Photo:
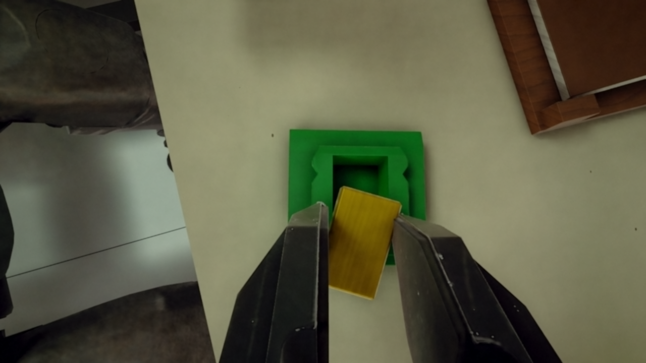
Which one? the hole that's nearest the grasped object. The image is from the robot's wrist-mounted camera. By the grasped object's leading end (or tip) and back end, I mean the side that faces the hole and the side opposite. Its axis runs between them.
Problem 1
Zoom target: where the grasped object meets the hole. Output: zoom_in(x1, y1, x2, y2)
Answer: zoom_in(210, 93, 480, 363)
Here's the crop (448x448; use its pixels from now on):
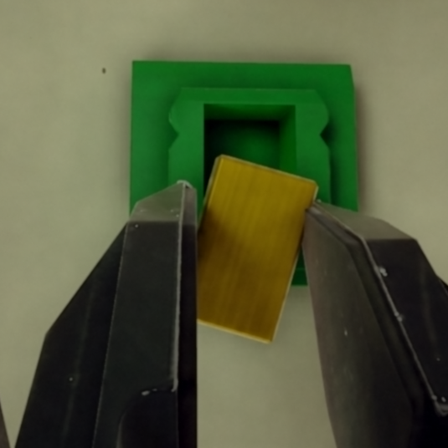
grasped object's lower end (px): [240, 238]
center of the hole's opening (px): [250, 176]
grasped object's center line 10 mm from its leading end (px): [244, 246]
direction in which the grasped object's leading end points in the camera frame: [0.02, 0.01, 1.00]
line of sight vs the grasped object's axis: 8°
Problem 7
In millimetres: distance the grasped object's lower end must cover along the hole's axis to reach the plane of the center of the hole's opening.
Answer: Hard to tell from nearly end-on: probably 0 to 10 mm. A side view would help.
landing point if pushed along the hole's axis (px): [236, 238]
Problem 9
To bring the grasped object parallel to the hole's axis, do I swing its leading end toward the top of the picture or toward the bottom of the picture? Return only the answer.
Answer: down
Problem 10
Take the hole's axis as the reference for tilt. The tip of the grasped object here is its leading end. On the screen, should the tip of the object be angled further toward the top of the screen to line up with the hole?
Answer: No
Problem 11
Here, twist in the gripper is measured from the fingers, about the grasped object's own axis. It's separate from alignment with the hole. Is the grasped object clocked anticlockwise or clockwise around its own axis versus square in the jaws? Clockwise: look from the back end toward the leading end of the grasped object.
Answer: clockwise
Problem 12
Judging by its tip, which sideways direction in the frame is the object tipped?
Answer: Right
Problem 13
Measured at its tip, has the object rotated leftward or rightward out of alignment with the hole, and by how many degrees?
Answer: Rightward, 4°
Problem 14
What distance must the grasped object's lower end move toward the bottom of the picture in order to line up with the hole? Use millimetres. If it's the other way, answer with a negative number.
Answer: -11.4
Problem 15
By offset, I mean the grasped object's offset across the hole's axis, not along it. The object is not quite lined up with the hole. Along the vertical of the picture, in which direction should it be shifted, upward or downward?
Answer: Upward
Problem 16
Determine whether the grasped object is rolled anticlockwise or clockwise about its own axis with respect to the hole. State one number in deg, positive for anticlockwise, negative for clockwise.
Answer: -16
